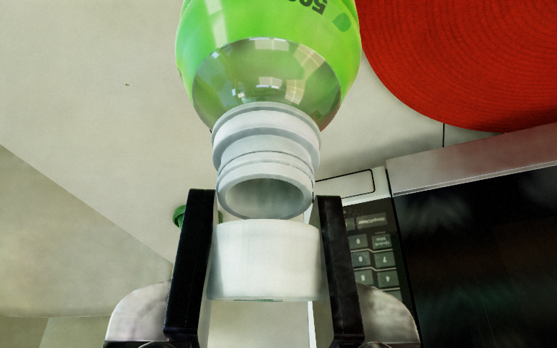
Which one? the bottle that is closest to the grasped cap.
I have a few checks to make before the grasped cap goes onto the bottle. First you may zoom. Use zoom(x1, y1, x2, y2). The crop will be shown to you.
zoom(180, 150, 360, 330)
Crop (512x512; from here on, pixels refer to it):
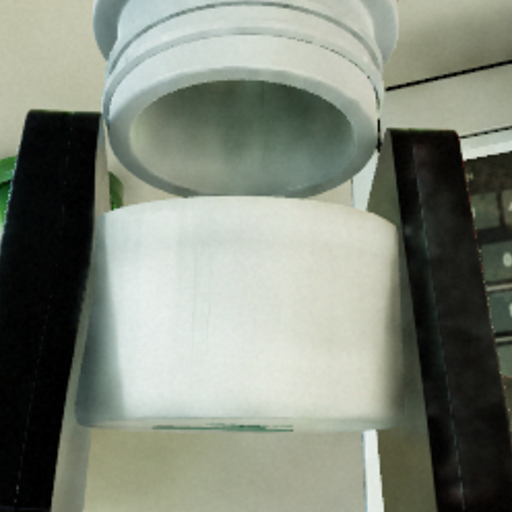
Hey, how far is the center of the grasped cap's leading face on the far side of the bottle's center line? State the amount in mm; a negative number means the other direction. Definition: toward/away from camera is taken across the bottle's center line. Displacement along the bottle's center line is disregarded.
3.7
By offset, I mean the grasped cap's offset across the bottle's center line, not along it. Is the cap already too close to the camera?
No
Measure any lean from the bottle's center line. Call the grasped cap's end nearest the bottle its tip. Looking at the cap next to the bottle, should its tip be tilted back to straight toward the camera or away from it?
Its tip should be tilted back away from the camera.
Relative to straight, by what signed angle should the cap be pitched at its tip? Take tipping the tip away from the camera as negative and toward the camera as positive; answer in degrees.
-14°
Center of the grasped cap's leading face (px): (242, 232)
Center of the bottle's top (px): (242, 144)
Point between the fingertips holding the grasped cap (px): (242, 176)
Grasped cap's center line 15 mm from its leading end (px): (240, 400)
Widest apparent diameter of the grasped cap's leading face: 324 px
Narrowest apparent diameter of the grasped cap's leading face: 71 px
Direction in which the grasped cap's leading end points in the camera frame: [0.00, -0.93, 0.36]
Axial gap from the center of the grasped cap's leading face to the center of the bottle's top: 7.2 mm
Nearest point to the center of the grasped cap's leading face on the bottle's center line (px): (241, 213)
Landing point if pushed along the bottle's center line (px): (244, 164)
